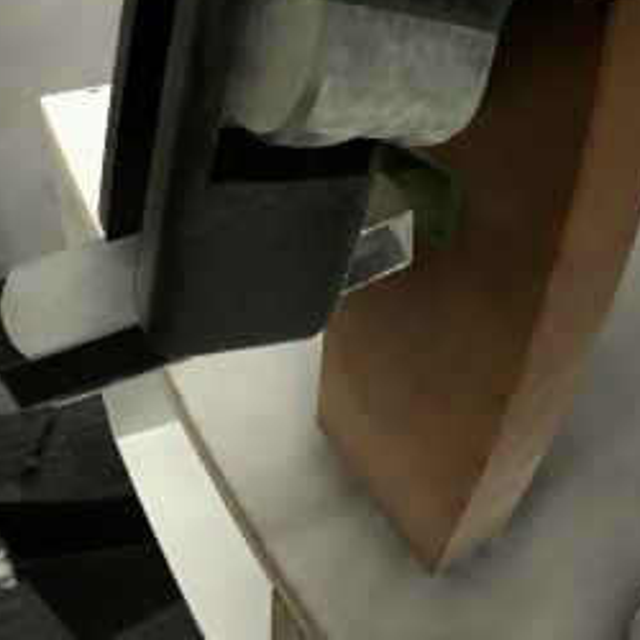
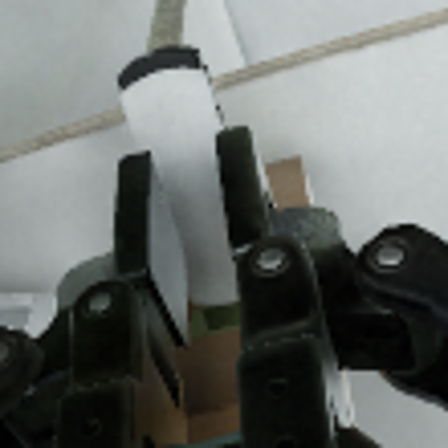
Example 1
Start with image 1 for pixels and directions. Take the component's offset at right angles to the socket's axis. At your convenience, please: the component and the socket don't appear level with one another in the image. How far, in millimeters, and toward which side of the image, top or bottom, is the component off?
Toward the bottom, 2 mm
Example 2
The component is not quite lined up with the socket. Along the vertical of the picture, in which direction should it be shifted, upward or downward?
Upward
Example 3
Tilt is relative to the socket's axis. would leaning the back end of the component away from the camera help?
no
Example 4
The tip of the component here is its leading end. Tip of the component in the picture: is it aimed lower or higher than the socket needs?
higher
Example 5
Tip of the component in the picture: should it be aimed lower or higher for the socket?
lower
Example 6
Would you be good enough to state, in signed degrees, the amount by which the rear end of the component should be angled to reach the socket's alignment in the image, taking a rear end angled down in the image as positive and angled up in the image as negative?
-6°
